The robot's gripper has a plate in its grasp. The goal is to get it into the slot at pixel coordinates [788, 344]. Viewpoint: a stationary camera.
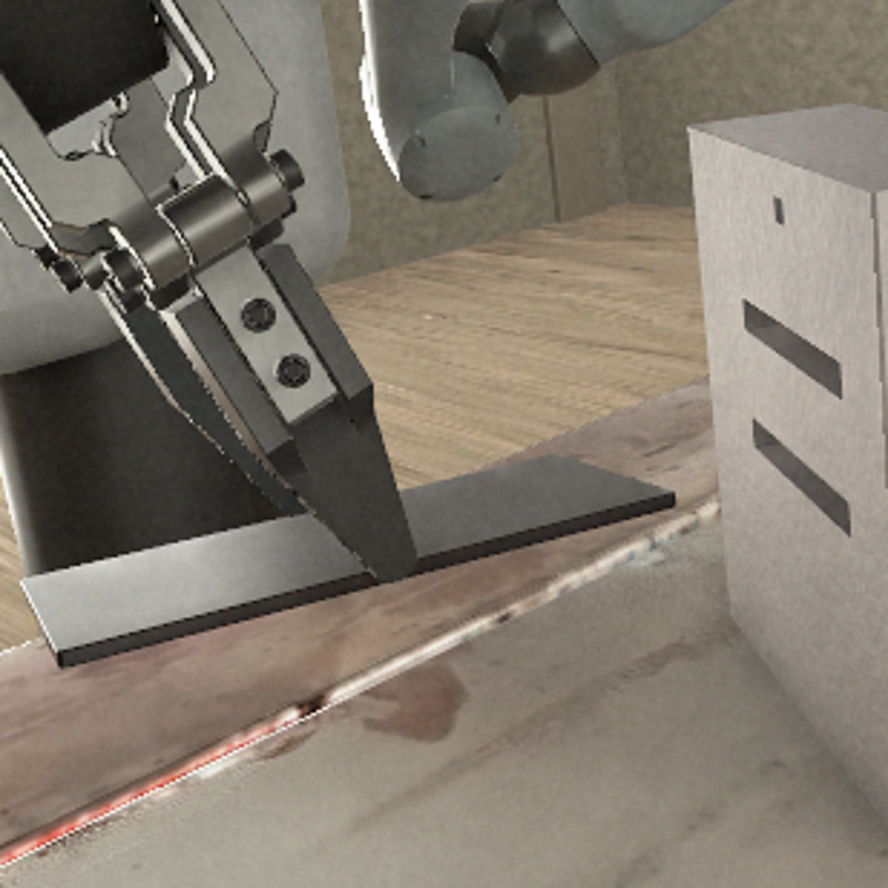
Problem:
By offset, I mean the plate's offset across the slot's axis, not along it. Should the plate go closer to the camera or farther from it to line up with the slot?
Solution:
Closer

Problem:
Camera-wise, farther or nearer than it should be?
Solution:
Farther

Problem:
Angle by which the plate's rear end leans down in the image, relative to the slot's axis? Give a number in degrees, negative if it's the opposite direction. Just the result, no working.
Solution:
+3

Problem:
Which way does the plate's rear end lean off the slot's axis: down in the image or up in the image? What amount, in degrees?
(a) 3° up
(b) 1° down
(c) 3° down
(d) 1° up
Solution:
c

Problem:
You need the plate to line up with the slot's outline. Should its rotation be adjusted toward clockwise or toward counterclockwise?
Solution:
It should be adjusted toward clockwise.

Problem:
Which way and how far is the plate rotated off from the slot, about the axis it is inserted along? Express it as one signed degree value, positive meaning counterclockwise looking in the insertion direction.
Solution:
+7°

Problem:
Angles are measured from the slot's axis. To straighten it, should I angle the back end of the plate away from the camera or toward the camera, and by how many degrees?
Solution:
Away from the camera, 15 degrees

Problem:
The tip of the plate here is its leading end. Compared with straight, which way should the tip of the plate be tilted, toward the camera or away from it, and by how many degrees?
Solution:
Toward the camera, 15°
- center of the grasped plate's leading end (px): [613, 478]
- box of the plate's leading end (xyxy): [556, 452, 679, 507]
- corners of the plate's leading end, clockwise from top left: [556, 452], [677, 491], [679, 507], [558, 466]
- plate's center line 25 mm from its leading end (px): [499, 506]
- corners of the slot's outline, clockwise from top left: [742, 297], [840, 363], [842, 401], [744, 329]
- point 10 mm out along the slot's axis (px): [739, 352]
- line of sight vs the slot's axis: 72°
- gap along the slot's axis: 36.8 mm
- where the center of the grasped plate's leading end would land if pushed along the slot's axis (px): [788, 446]
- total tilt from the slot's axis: 15°
